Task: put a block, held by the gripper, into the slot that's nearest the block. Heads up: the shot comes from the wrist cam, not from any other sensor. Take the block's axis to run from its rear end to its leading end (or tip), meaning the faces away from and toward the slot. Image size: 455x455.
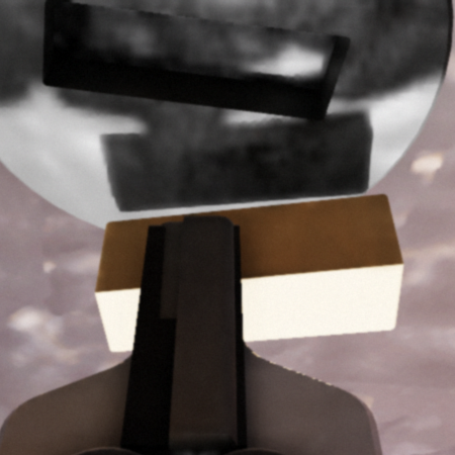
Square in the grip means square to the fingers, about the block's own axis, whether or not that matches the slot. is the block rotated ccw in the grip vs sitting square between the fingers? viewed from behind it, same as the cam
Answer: yes
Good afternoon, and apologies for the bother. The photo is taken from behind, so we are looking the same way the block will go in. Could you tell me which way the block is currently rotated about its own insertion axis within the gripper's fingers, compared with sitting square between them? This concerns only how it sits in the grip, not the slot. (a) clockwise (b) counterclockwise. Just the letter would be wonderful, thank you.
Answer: b
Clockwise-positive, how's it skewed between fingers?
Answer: -7°
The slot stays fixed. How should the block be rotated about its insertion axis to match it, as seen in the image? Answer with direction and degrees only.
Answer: clockwise 15 degrees
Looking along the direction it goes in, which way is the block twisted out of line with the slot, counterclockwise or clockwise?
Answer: It's twisted 15° counterclockwise out of line.
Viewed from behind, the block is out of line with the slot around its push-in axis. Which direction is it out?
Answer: Counterclockwise
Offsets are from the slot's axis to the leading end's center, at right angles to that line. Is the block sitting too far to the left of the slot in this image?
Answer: No
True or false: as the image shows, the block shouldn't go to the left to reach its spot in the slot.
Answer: False
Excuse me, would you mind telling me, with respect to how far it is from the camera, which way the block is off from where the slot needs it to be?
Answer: Too far from the camera
